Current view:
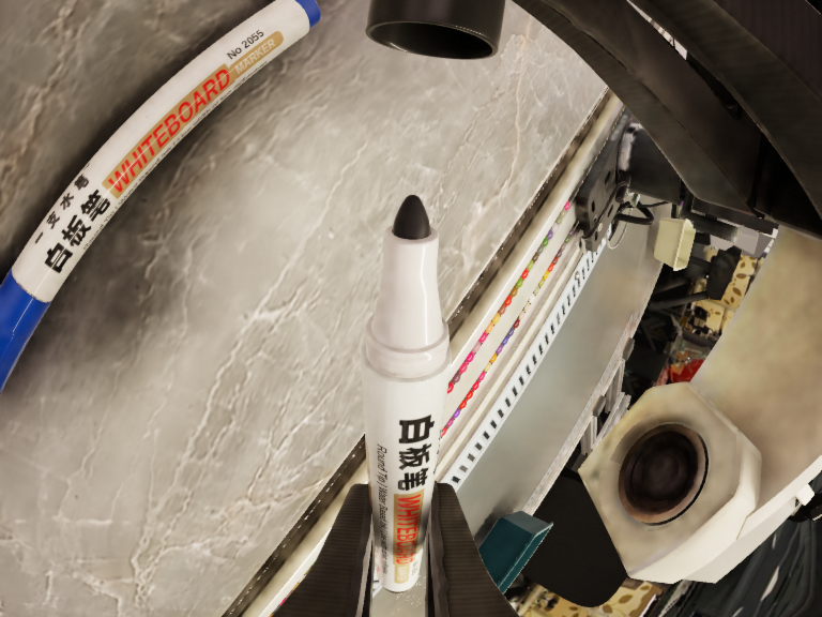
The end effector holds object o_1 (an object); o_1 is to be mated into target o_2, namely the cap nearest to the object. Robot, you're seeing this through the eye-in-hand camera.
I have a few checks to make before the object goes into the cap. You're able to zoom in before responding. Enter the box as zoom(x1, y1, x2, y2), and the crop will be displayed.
zoom(150, 0, 650, 500)
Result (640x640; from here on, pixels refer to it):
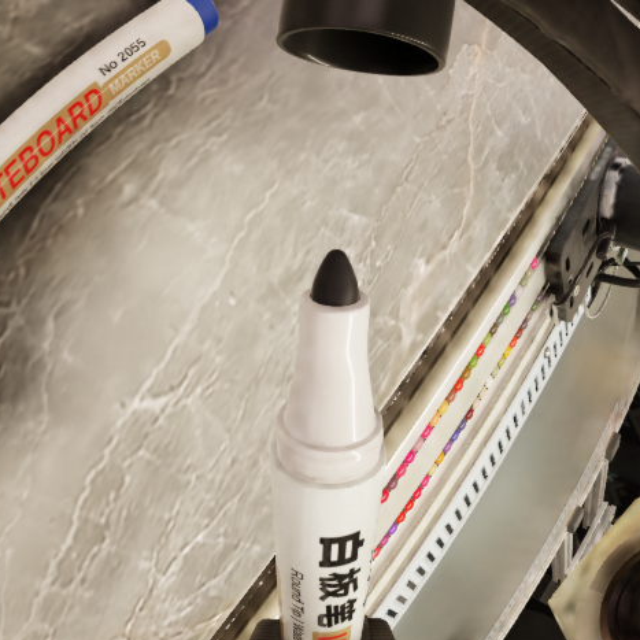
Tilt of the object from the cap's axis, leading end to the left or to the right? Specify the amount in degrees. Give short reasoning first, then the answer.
Leading end at (336, 249)
50 mm back along its center line: (323, 581)
If it were straight, that would be at (282, 630)
The difference has a component of 35.8 px to the right
At about 6.96 px/mm, that's 35.8 / 6.96 = 5.1 mm
Its rear end leans asin(5.1 / 50) = 6° that way, so its leading end points to the left
=> left, 6°
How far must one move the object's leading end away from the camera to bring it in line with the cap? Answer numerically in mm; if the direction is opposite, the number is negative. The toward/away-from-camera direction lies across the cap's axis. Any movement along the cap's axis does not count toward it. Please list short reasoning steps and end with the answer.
Leading end at (336, 249), cap at (360, 54)
Gap along the axis ≈ 17.4 mm
Pushed straight in, it lands at (365, 67)
Its miss has a component of 12.8 px further from the camera
Scale that way ≈ 2.8 px/mm
Offset = 12.8 / 2.8 = 4.6 mm
=> -4.6
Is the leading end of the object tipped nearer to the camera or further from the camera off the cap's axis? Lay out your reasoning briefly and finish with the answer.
If it were straight, the object would be seen about 96° from end-on
It's seen about 107° from end-on
Its rear end leans 107 - 96 = 11° further from the camera, so its leading end points nearer to the camera
=> nearer
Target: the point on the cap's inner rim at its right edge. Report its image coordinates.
(434, 67)
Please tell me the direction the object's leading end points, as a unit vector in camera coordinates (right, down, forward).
[0.04, -0.83, -0.55]
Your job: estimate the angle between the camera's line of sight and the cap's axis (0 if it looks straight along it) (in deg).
74°
